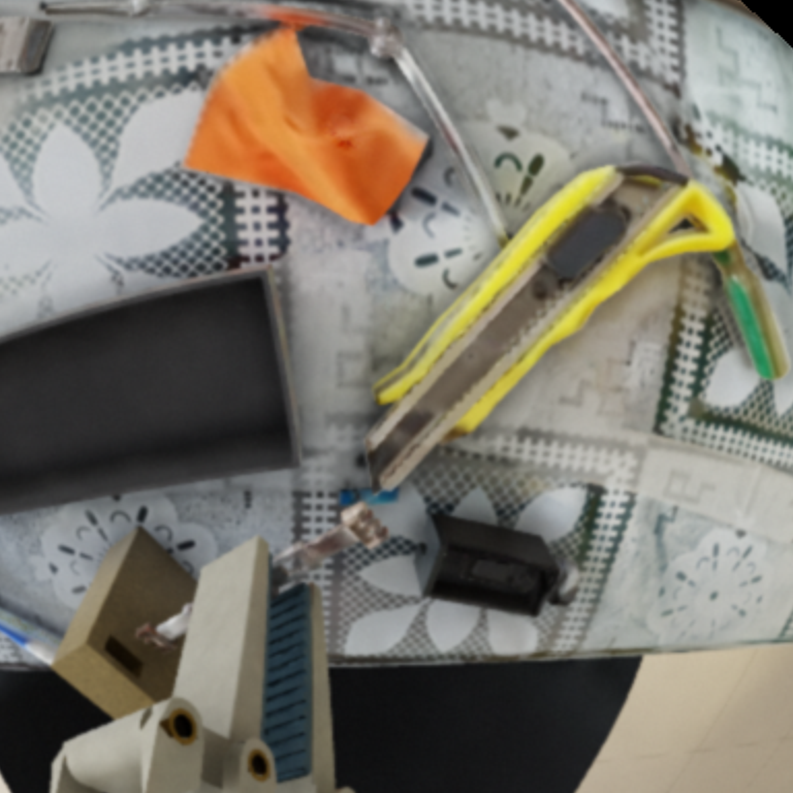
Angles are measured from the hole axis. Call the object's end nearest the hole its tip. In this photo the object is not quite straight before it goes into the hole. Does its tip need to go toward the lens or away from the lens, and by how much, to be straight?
Toward the lens, 5.1°
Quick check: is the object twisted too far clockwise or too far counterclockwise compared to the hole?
counterclockwise
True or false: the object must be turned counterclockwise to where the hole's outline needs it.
False
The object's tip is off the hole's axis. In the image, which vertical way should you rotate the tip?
Down
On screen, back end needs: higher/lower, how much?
Higher, 1.5°
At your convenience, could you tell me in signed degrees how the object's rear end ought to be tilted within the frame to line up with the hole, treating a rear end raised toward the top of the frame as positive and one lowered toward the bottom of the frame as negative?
+1.5°
